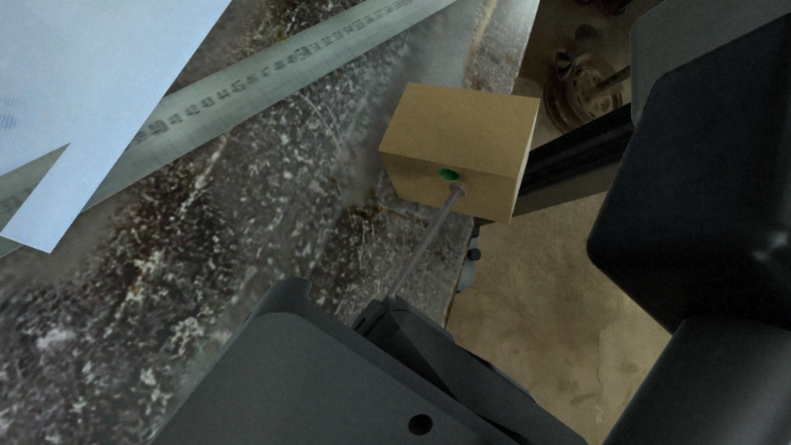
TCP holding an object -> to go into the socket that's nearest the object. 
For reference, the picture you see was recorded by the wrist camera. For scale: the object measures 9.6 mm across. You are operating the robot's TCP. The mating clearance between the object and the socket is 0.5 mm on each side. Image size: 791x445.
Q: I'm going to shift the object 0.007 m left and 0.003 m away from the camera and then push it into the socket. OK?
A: Not yet. Tilt the object's tail end 12° right, pivoting on its leading end. Then make that move, and guide it straight in.
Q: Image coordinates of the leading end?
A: [459, 187]
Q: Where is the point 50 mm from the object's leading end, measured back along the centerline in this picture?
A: [408, 267]
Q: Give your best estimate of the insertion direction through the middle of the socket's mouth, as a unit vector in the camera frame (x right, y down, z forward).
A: [0.35, -0.88, 0.32]
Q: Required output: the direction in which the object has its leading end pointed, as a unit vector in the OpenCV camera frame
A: [0.53, -0.79, 0.31]
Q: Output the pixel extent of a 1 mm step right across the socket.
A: 1.9
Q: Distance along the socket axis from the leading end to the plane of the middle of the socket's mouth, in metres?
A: 0.007 m
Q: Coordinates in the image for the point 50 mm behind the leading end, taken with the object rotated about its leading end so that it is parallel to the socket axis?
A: [428, 277]
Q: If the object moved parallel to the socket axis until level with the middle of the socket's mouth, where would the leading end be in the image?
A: [463, 175]
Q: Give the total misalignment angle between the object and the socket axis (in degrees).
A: 12°
